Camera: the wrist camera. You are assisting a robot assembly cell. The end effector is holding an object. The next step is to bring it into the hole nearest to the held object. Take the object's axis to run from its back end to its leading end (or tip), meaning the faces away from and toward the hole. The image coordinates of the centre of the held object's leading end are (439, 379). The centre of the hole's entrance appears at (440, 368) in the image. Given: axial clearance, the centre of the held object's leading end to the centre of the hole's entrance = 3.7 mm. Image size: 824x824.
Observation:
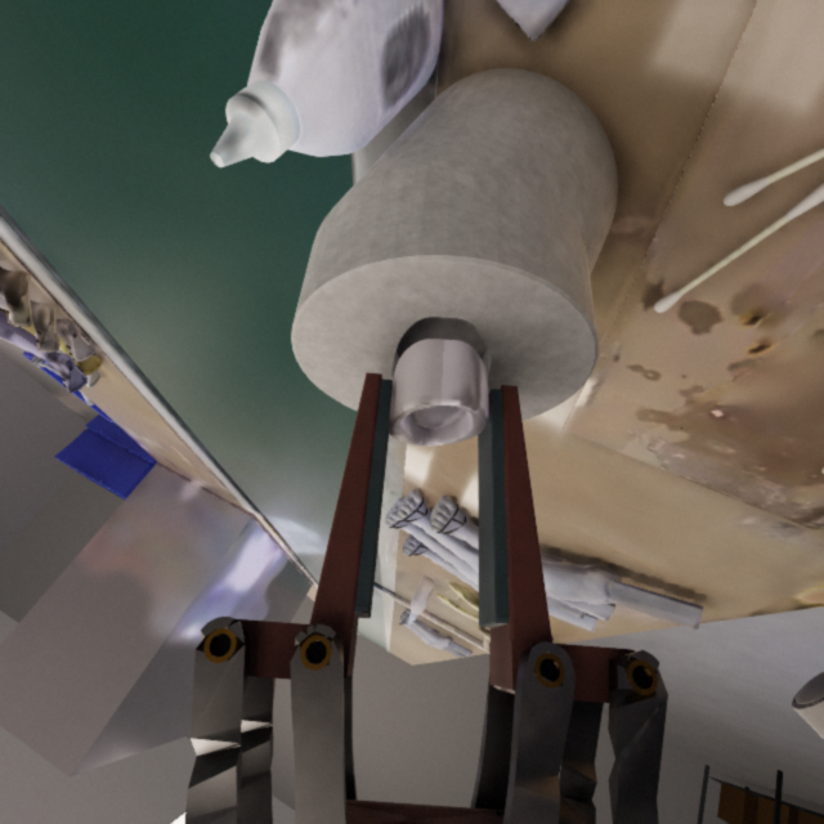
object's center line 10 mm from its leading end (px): (437, 410)
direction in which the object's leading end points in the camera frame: [0.07, -0.93, 0.36]
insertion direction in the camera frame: [0.08, -0.89, 0.45]
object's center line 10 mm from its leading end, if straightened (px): (437, 408)
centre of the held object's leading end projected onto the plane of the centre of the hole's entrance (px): (439, 368)

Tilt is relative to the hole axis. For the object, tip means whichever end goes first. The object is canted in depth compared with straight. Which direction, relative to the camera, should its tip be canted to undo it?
Away from the camera

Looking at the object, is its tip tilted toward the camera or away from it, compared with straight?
toward
